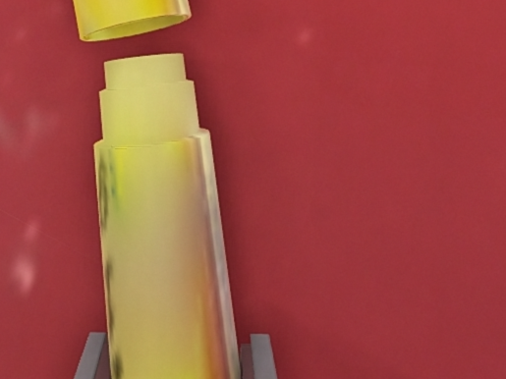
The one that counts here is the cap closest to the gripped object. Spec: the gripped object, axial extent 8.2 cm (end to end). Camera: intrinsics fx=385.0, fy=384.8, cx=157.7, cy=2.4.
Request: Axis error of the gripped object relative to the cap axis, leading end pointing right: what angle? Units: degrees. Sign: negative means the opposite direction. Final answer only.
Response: +6

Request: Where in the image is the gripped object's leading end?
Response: [143, 58]

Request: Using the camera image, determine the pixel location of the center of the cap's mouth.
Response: [136, 28]

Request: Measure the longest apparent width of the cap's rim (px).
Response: 99

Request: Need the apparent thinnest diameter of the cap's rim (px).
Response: 13

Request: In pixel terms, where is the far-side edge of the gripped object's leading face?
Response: [144, 60]

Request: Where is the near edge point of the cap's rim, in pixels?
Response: [134, 20]

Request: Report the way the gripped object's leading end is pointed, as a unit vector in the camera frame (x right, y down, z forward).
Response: [-0.11, -0.98, 0.19]

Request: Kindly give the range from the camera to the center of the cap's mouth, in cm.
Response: 8.3 cm

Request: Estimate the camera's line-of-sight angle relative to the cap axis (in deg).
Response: 83

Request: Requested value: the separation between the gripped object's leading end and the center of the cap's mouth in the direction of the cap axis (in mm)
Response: 6.6

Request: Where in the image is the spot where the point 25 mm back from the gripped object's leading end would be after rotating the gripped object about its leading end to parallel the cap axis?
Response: [168, 178]

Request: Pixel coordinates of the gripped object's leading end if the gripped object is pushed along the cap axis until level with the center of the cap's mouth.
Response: [137, 29]

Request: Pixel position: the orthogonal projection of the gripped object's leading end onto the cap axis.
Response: [142, 58]
